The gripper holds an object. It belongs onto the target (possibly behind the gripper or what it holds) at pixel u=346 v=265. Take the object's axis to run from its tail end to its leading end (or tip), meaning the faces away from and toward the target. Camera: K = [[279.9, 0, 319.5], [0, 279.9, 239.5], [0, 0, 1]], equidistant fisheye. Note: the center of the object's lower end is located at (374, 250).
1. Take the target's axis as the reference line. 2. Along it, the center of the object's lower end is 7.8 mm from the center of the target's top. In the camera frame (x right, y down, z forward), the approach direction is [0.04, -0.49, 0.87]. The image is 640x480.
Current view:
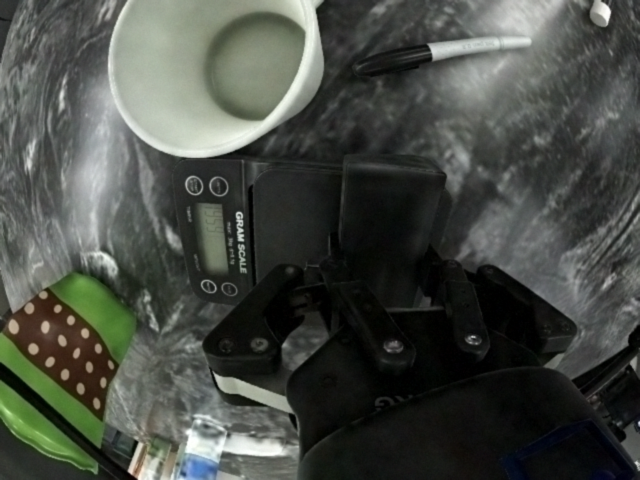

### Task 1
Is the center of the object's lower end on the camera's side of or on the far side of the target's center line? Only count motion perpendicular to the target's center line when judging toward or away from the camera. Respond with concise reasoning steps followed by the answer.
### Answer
Leading end at (374, 250), target at (346, 265)
Gap along the axis ≈ 7.8 mm
Pushed straight on, it lands at (373, 243)
Its miss has a component of 17.5 px towards the camera
Scale that way ≈ 1.26 px/mm
Offset = 17.5 / 1.26 = 13.9 mm
Answer: camera's side

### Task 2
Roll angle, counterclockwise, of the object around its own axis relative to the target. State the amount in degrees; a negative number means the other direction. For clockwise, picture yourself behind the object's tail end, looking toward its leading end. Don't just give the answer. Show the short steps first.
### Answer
Across its leading end, its midline runs from (336, 248) to (410, 251)
Matched to the target, that would run from (337, 247) to (409, 252)
So it's rolled about 2° counterclockwise
Answer: 2
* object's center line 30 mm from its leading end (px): (382, 279)
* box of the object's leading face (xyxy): [330, 148, 428, 319]
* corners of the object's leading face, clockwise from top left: (344, 148), (428, 156), (392, 319), (330, 318)
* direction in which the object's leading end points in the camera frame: [0.02, -0.49, 0.87]
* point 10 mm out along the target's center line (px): (346, 274)
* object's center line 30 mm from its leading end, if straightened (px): (381, 278)
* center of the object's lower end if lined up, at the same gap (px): (346, 272)
